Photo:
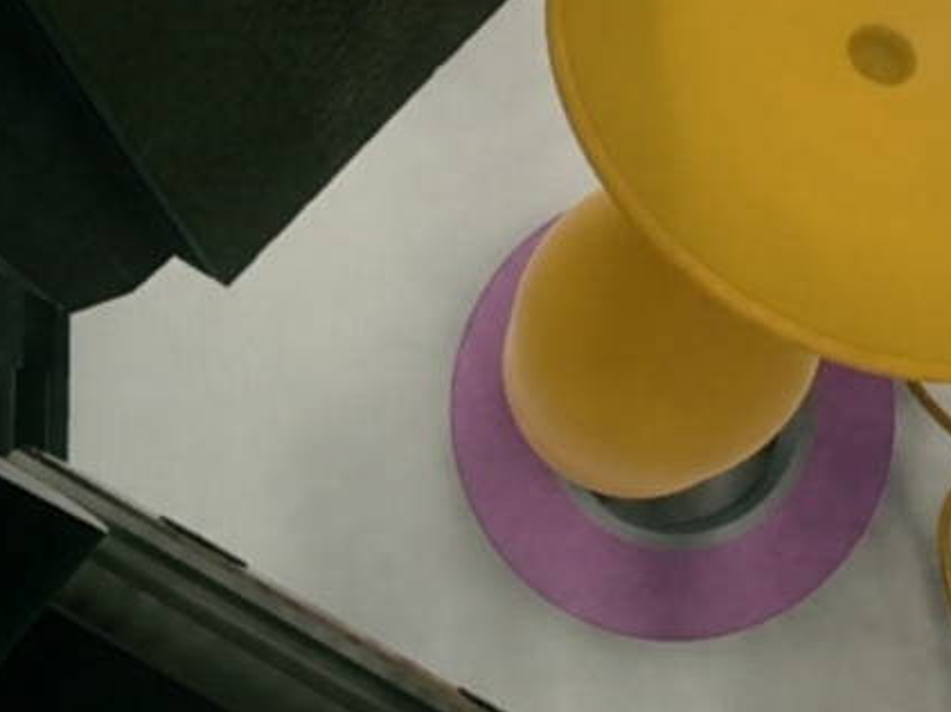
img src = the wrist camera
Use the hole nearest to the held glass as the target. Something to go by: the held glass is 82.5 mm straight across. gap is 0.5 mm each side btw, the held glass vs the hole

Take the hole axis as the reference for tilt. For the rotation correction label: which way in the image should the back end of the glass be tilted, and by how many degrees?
Left, 2.2°
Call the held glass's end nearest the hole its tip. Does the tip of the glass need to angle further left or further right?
Further right
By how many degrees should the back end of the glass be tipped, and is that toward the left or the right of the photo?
2.2°, toward the left.
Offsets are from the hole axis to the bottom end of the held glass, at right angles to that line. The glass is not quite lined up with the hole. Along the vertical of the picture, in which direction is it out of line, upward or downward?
Upward
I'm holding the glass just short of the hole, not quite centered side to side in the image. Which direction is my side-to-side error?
Leftward.
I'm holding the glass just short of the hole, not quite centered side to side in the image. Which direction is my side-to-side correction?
Rightward.
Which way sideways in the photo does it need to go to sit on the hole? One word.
right
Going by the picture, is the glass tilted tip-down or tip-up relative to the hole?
tip-down
